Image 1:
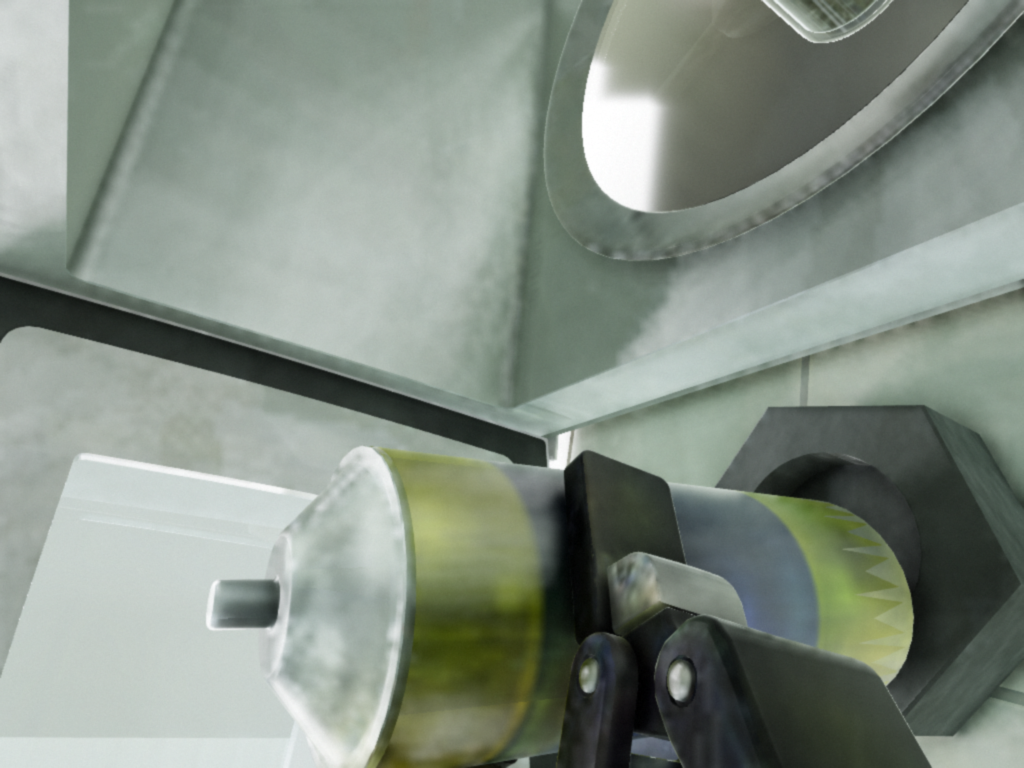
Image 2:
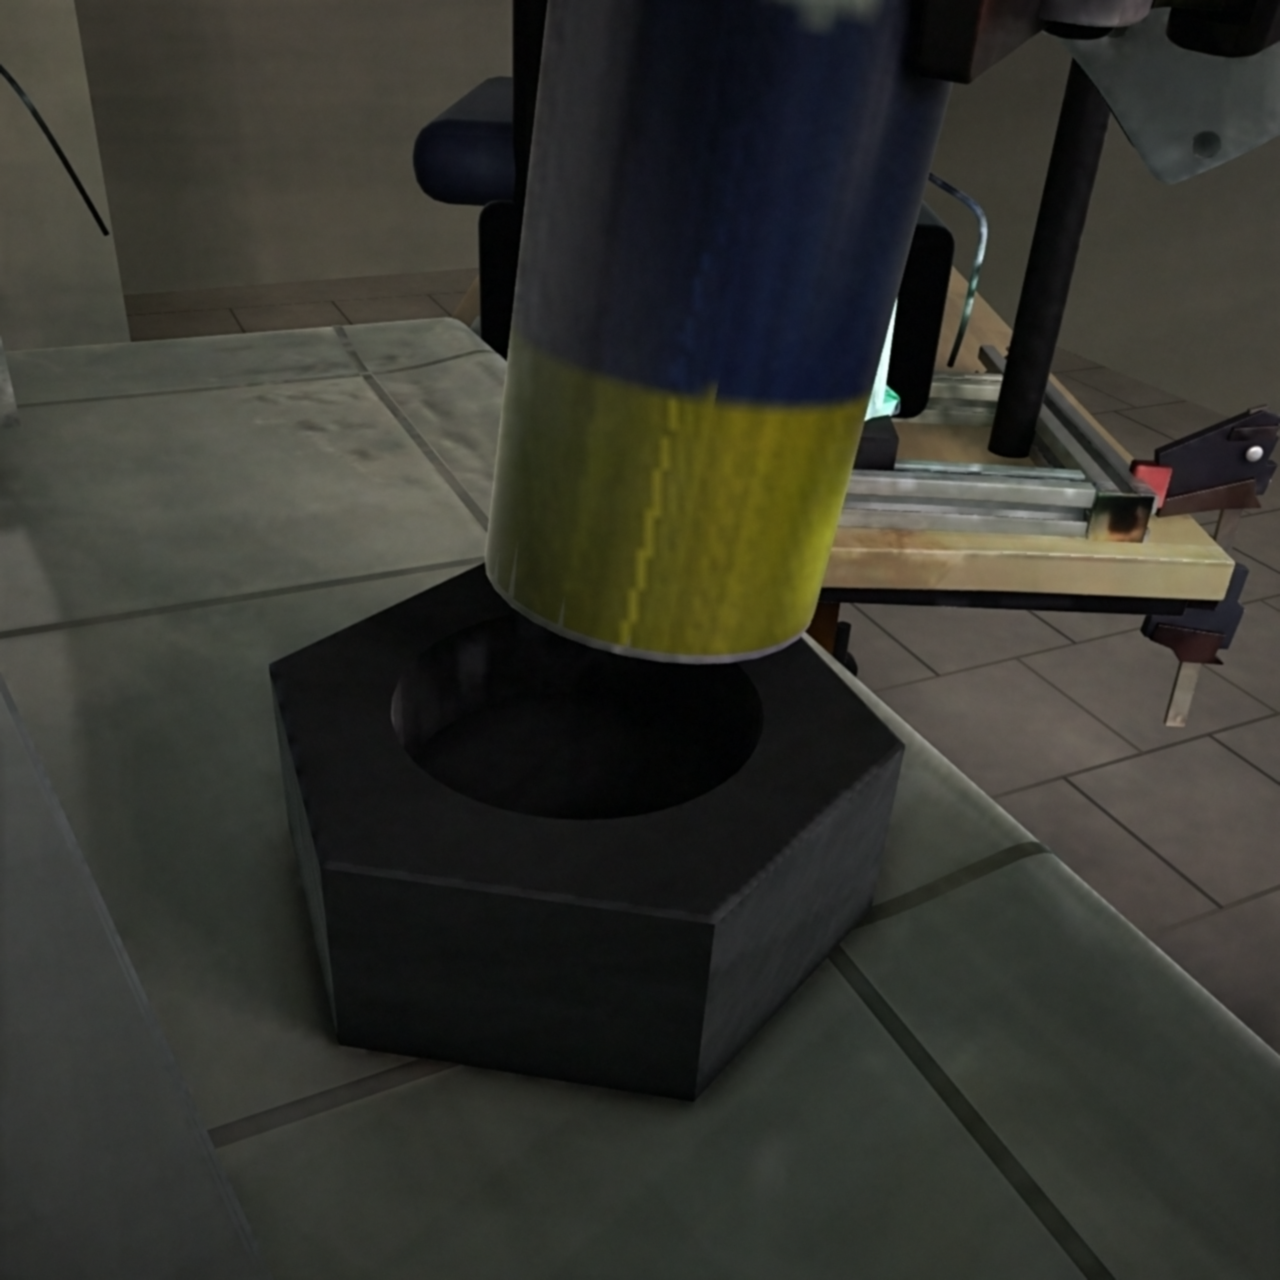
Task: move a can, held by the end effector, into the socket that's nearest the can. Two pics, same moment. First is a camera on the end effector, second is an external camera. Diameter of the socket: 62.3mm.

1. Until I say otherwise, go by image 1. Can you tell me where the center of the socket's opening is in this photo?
(818, 545)

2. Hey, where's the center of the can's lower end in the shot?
(811, 597)

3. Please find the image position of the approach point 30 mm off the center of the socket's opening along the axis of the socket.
(760, 530)

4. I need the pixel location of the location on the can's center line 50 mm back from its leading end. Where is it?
(695, 598)

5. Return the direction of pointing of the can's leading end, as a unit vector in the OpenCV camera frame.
[0.84, 0.17, 0.51]

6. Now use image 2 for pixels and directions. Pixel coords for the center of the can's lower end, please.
(649, 581)

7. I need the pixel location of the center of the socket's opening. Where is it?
(579, 700)

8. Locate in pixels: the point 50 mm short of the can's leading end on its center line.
(703, 292)

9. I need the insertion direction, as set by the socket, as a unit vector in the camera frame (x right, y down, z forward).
[-0.05, 0.85, 0.52]

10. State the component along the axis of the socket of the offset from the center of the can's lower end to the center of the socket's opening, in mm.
15 mm

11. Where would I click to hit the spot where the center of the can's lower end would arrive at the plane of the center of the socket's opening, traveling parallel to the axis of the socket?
(644, 656)

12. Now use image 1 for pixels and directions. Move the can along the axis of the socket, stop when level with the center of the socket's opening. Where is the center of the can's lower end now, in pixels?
(841, 602)

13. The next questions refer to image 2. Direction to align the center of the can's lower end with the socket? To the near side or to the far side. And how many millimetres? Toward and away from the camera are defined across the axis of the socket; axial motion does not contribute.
Near side, 15 mm

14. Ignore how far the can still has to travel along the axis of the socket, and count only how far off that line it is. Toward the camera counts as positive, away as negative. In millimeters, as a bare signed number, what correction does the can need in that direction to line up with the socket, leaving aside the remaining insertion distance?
15

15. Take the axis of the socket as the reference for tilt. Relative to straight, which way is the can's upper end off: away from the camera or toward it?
Its upper end is off away from the camera.

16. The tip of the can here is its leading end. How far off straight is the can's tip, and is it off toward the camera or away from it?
3°, toward the camera

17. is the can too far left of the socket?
no

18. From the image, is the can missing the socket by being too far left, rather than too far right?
No

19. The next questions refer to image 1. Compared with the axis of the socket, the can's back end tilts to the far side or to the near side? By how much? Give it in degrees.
0°
